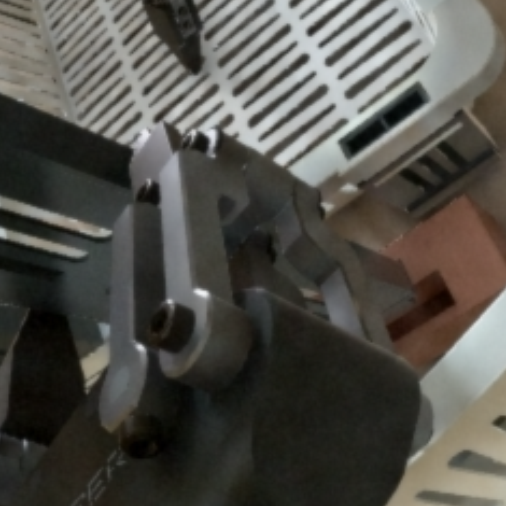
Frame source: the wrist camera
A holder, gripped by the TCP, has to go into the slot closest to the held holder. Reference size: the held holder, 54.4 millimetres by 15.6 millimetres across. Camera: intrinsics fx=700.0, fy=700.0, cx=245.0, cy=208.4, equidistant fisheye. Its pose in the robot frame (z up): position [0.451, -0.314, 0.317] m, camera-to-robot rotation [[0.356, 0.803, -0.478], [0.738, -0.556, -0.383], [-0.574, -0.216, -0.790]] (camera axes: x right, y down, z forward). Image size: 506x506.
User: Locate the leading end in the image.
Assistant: (375, 317)
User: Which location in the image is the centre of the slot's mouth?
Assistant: (392, 320)
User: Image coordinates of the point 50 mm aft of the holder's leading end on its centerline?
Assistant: (307, 298)
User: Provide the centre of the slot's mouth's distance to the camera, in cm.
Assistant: 29.4 cm
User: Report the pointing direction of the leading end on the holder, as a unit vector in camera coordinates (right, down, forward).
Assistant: [0.63, 0.25, 0.73]
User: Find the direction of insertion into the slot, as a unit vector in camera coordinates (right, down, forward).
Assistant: [0.57, 0.22, 0.79]
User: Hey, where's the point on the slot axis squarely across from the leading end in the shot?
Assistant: (388, 320)
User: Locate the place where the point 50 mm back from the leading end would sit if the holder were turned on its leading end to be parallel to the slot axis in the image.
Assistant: (316, 305)
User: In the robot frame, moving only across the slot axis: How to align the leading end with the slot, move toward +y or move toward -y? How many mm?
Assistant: +y, 4.5 mm
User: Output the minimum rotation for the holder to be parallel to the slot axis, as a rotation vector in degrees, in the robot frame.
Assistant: [-3, 4, 0]
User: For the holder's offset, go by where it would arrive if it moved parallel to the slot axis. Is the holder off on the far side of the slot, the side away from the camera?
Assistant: Yes
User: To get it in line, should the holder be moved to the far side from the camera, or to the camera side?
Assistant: To the camera side, 6.1 mm.
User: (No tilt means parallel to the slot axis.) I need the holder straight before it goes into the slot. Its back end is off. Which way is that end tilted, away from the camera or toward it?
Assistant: Away from the camera.
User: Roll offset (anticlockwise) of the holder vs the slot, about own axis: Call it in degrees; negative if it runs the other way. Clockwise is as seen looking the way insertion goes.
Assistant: -2
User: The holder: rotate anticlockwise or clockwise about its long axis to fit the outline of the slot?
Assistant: Anticlockwise
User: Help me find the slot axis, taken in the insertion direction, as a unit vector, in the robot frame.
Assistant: [0.00, 0.00, -1.00]
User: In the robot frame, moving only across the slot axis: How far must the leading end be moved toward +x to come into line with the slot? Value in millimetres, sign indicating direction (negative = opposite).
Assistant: 4.1
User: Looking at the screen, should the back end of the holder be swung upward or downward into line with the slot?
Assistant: downward
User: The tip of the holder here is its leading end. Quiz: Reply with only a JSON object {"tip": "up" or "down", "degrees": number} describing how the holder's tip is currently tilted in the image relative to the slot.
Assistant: {"tip": "down", "degrees": 2}
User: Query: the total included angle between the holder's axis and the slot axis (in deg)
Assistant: 5°
